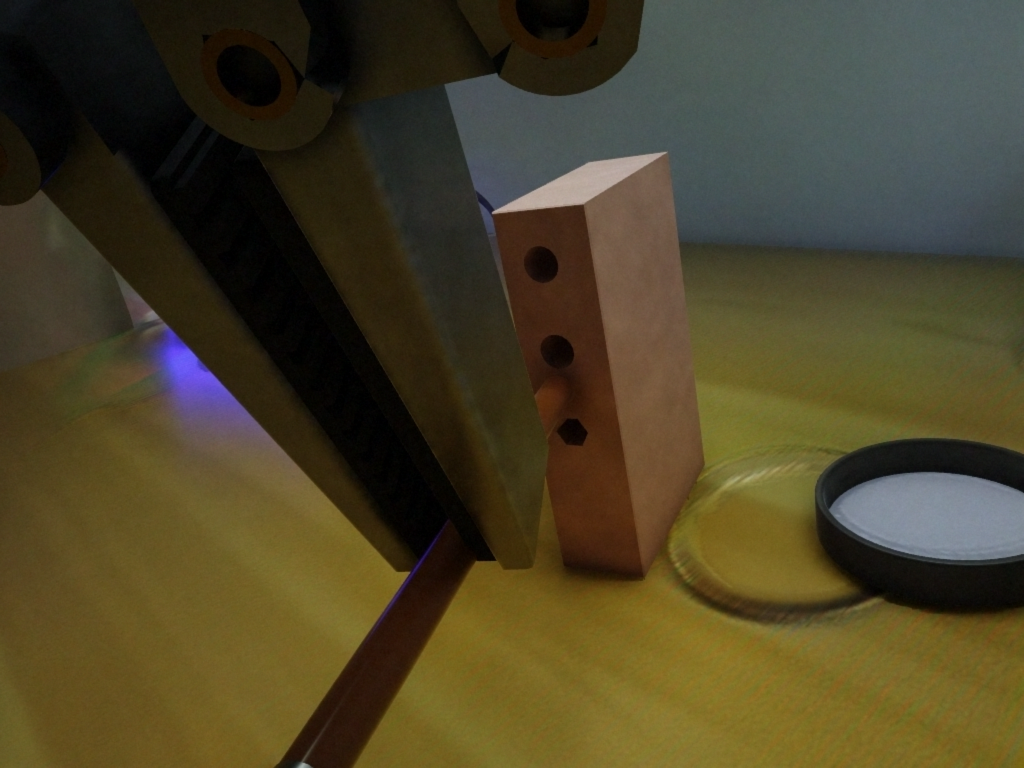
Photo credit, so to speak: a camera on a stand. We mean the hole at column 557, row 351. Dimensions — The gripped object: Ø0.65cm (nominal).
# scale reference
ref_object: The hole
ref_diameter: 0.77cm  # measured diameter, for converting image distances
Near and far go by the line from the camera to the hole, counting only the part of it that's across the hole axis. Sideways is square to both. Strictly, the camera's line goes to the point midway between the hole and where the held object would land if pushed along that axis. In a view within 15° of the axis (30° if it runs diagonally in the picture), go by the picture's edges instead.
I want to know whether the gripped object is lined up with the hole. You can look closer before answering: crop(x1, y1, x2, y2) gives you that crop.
crop(470, 310, 650, 490)
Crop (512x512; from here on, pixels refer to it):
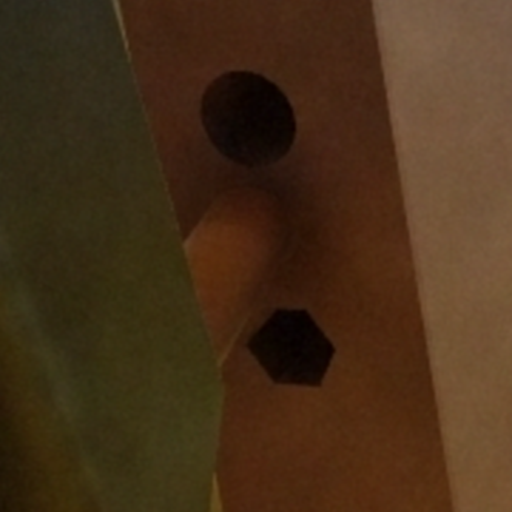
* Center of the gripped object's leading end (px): [251, 224]
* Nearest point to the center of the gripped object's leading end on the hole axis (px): [239, 127]
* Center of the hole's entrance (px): [247, 119]
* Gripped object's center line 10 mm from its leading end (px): [222, 269]
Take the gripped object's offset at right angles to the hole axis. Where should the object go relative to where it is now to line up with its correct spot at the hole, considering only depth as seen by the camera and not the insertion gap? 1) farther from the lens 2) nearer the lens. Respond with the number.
2
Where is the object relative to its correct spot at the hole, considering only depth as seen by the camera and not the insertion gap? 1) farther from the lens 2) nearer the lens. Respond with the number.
1
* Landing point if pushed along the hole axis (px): [259, 216]
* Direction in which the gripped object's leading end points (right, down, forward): [0.26, -0.31, 0.92]
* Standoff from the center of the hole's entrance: 1.5 mm
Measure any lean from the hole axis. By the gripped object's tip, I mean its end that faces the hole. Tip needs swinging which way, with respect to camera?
Toward the camera.
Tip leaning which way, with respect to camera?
Away from the camera.
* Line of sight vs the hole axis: 34°
